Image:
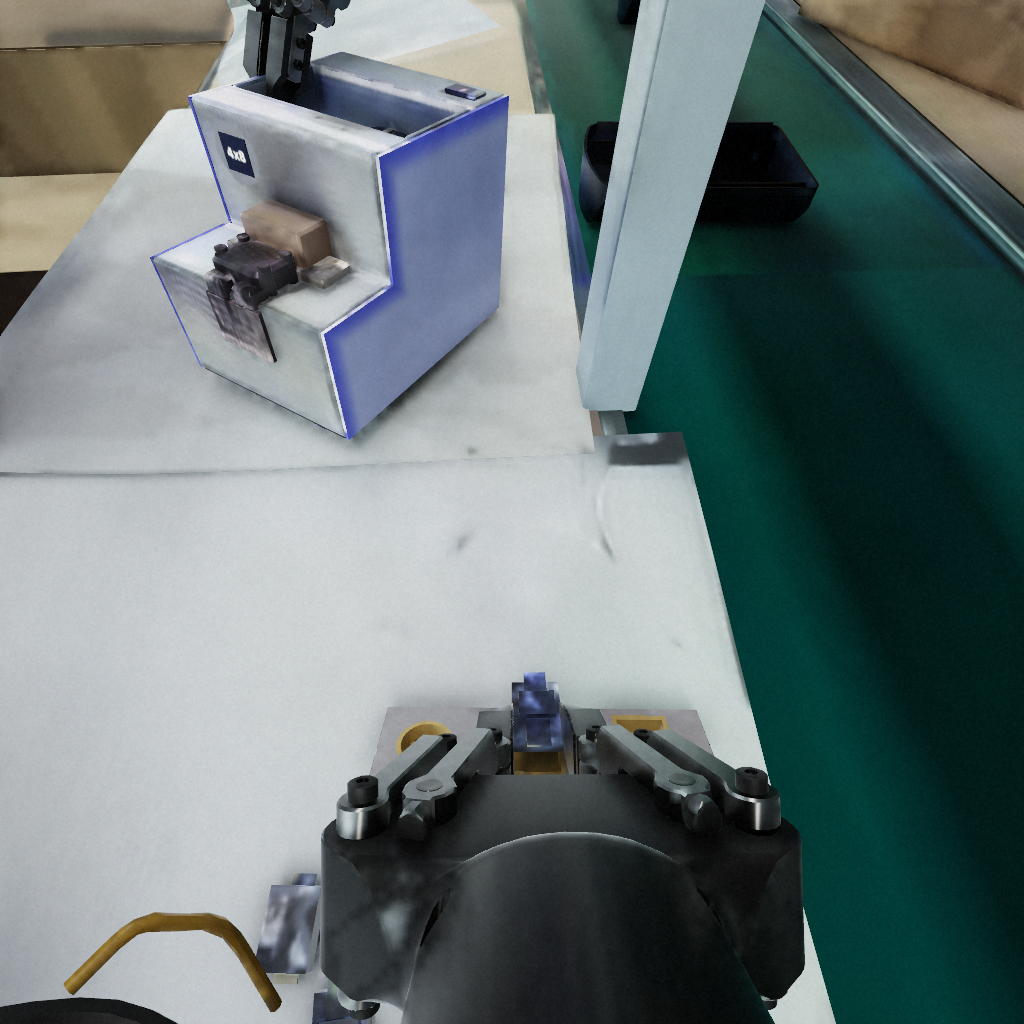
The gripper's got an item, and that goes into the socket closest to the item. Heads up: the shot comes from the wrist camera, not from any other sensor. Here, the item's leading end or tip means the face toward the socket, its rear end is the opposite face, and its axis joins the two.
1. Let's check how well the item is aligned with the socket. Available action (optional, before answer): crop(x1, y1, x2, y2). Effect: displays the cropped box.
crop(450, 650, 610, 810)
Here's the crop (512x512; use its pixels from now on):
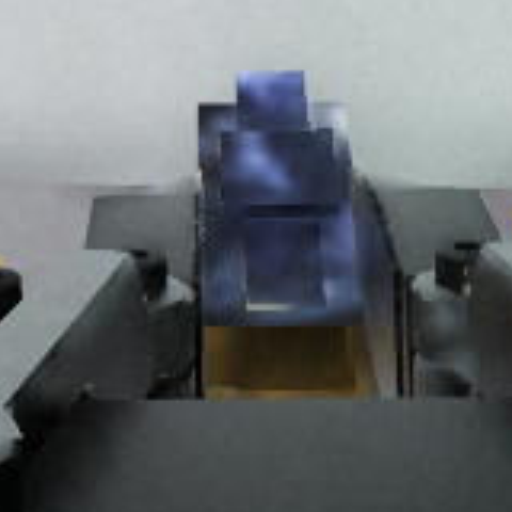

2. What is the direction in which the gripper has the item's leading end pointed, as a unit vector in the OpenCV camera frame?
[-0.01, 0.85, 0.53]

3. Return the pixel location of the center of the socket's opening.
[272, 300]

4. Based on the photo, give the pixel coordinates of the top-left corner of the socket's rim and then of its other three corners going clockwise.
[196, 219], [341, 220], [356, 389], [194, 388]

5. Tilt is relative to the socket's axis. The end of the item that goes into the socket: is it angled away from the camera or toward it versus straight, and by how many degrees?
Away from the camera, 6°

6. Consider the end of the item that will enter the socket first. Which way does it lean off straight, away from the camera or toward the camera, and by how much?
Away from the camera, 6°

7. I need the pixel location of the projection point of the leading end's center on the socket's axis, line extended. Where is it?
[274, 218]

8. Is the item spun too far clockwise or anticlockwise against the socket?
anticlockwise

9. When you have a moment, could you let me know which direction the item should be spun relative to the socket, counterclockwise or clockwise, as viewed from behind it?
Clockwise

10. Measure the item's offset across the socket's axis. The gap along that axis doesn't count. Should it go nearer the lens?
No

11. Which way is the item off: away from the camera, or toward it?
toward

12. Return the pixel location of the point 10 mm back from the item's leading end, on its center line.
[277, 180]

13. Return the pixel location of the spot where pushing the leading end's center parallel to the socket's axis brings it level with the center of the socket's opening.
[272, 315]

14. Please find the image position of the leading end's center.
[274, 233]
